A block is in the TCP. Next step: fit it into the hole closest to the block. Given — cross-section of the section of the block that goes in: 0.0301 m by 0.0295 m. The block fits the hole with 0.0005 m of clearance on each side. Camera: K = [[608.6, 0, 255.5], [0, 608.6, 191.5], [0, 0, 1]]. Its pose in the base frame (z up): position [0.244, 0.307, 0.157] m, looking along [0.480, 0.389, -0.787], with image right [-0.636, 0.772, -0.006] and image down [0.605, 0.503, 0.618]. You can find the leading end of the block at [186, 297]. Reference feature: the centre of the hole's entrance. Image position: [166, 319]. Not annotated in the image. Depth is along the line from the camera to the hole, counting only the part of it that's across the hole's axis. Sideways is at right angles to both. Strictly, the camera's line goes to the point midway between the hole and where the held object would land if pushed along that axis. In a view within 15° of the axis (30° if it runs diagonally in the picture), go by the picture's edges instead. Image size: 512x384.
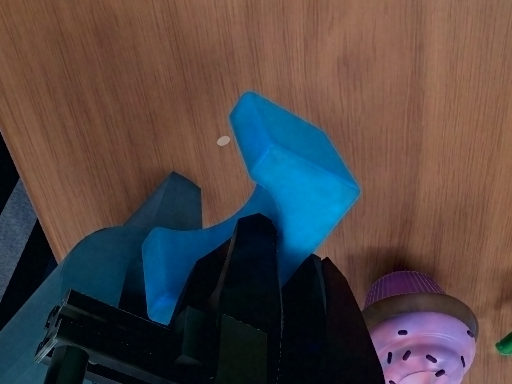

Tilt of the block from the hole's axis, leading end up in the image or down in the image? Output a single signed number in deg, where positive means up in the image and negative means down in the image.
-9
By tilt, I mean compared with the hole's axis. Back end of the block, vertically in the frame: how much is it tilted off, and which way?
9°, up
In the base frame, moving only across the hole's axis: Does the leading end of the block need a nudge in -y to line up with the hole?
Yes
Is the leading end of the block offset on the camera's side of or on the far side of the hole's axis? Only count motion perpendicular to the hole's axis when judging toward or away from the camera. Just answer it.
Far side
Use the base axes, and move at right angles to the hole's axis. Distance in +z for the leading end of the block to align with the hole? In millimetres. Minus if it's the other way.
+5.0
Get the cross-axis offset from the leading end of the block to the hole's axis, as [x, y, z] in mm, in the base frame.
[0.0, -1.8, 5.0]
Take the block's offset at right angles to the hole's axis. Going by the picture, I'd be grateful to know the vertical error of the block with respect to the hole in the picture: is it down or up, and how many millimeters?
Up, 0.9 mm
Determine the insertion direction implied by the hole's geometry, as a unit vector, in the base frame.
[1.00, 0.00, 0.00]
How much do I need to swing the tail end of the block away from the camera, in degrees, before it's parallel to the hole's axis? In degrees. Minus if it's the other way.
-7
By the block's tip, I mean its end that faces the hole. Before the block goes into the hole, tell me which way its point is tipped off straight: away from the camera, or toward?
Toward
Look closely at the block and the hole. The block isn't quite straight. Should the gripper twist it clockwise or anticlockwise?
clockwise
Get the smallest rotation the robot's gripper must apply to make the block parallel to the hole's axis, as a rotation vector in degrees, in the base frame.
[0, 10, -4]
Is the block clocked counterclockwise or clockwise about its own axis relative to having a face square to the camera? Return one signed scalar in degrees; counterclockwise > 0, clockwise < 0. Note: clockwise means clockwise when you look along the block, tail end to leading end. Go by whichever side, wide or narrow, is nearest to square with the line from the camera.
+31
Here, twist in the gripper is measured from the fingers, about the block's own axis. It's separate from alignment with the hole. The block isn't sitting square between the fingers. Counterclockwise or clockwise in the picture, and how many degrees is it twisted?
Counterclockwise, 7°
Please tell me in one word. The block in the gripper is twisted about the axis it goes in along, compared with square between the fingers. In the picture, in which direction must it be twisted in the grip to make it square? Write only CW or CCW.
CW
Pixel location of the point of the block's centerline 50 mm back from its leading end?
[289, 166]
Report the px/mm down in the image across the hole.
3.5
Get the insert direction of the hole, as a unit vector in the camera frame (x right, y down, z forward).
[-0.64, 0.60, 0.48]
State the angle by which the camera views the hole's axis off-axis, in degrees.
47°
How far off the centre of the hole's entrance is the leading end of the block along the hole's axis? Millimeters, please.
6.1 mm
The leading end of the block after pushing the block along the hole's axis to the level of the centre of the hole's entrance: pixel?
[174, 308]
